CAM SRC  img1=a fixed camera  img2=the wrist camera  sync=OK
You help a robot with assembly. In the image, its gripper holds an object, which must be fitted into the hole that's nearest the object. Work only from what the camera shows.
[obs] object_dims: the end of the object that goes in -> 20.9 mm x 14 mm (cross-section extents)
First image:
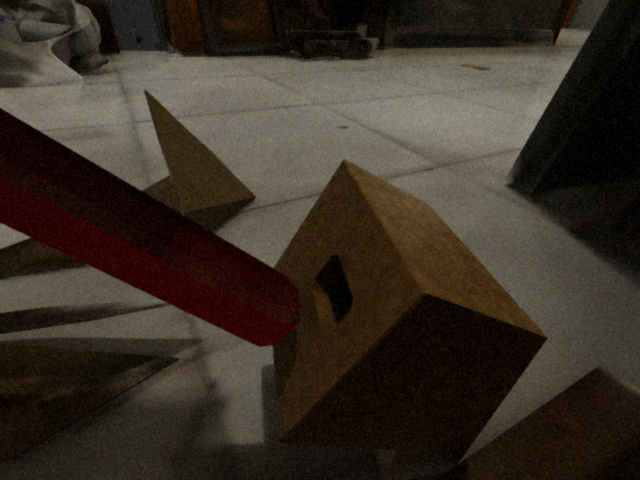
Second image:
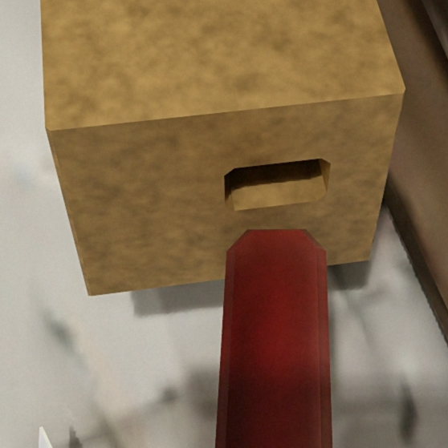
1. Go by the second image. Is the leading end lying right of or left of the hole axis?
left

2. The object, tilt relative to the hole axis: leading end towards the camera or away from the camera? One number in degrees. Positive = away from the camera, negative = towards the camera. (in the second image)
+9

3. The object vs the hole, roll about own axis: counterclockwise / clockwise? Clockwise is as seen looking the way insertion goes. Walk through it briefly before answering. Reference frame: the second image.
Across its leading end, its midline runs from x=243, y=244 to x=310, y=244
Matched to the hole, that would run from x=243, y=243 to x=310, y=245
So it's rolled about 2° counterclockwise
=> counterclockwise

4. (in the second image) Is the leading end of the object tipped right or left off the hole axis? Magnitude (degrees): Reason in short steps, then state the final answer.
Leading end at x=277, y=244
30 mm back along its center line: x=274, y=362
If it were straight, that would be at x=302, y=370
The difference has a component of 25.7 px left
At about 5.1 px/mm, that's 25.7 / 5.1 = 5.0 mm
Its rear end leans asin(5.0 / 30) = 10° that way, so its leading end points right
=> 10 degrees right

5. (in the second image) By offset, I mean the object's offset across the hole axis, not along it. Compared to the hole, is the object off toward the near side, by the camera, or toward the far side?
Toward the far side, 13.8 mm.

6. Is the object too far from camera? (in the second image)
Yes
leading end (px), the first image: x=289, y=318
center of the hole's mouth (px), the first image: x=330, y=292
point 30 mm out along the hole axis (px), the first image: x=229, y=261
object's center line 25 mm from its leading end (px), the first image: x=214, y=277
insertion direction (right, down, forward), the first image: [0.84, 0.33, 0.44]
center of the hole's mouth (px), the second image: x=277, y=185
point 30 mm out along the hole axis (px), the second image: x=303, y=311
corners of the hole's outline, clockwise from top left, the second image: x=224, y=169, x=331, y=157, x=326, y=199, x=224, y=211
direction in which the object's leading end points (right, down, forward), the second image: [0.01, -0.73, 0.68]
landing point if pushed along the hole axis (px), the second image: x=273, y=222
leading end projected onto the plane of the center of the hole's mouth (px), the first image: x=305, y=322

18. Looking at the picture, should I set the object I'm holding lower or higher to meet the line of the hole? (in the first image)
higher
